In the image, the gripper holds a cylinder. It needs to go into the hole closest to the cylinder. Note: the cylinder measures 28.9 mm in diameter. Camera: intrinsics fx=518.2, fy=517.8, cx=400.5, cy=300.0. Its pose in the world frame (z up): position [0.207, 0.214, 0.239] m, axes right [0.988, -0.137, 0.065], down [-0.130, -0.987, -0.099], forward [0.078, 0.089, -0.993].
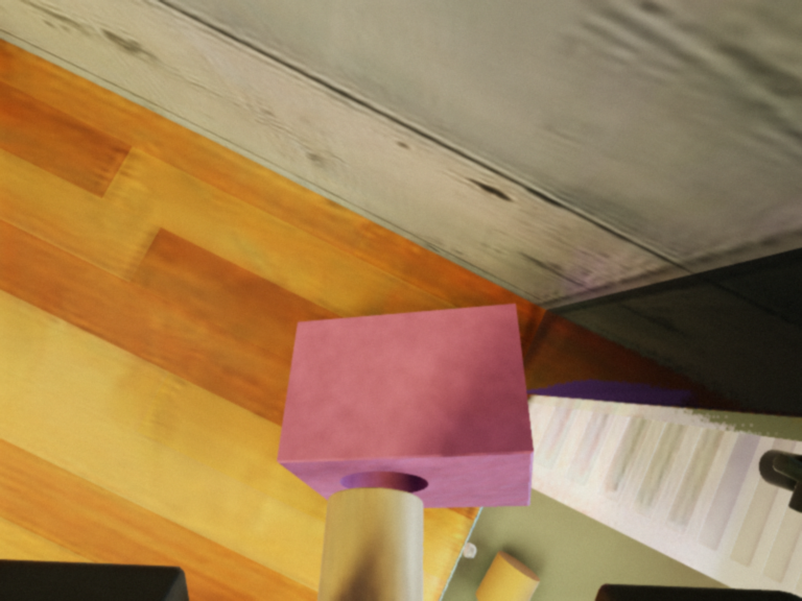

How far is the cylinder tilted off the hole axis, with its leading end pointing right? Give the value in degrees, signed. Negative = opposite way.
0

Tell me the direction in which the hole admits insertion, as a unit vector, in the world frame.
[0.17, 0.87, -0.47]

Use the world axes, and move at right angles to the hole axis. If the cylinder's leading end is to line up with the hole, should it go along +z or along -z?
-z

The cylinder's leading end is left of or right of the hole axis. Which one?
left

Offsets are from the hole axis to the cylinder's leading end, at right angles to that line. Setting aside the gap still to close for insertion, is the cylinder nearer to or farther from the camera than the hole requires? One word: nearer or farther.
nearer

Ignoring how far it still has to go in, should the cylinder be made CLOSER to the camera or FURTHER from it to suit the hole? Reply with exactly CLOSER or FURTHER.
FURTHER

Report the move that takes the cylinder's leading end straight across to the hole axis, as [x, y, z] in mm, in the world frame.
[1.6, -8.9, -15.9]

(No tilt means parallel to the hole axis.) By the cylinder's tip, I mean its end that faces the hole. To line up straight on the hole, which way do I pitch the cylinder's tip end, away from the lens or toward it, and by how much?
Toward the lens, 3°

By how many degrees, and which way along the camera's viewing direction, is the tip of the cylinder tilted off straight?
3° away from the camera

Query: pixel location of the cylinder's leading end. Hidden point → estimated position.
(375,500)

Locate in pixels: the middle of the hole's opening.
(384,483)

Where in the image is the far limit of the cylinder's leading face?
(375,513)

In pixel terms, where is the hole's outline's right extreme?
(428,485)

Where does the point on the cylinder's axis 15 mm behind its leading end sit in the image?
(372,554)

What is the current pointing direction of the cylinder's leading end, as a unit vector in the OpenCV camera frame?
[0.02, -0.80, 0.59]

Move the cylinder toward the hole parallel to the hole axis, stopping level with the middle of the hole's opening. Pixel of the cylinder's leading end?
(377,468)

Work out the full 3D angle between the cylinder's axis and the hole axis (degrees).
3
